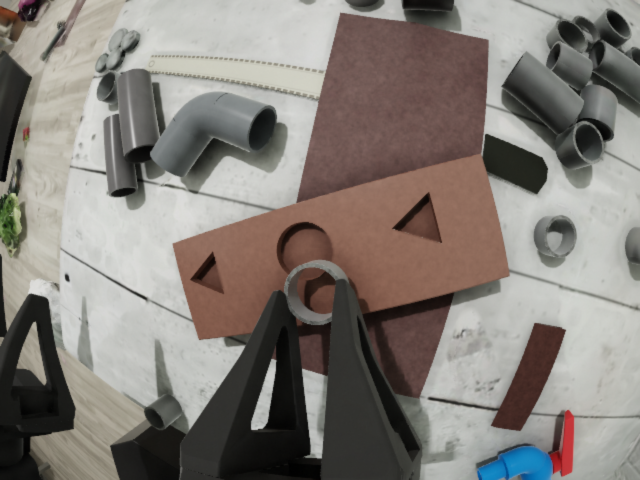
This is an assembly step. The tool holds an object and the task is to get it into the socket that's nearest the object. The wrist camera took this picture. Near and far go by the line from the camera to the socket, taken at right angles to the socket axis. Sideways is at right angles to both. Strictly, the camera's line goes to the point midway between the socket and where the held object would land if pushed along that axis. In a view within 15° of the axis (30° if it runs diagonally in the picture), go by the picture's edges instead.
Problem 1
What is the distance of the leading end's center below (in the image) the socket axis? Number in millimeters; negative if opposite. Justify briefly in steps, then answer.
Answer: Leading end at (321,289), socket at (303,251)
Gap along the axis ≈ 11.2 mm
Pushed straight in, it lands at (326,284)
Its miss has a component of 39.8 px down in the image
Scale that way ≈ 2.02 px/mm
Offset = 39.8 / 2.02 = 19.7 mm
=> +19.7
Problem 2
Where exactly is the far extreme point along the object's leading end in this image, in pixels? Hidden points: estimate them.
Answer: (297,302)
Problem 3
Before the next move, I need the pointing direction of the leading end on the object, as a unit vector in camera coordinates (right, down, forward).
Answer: [0.31, -0.06, 0.95]
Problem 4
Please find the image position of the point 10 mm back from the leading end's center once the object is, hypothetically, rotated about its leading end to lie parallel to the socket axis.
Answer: (315,294)
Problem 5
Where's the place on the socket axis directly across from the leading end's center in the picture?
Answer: (297,253)
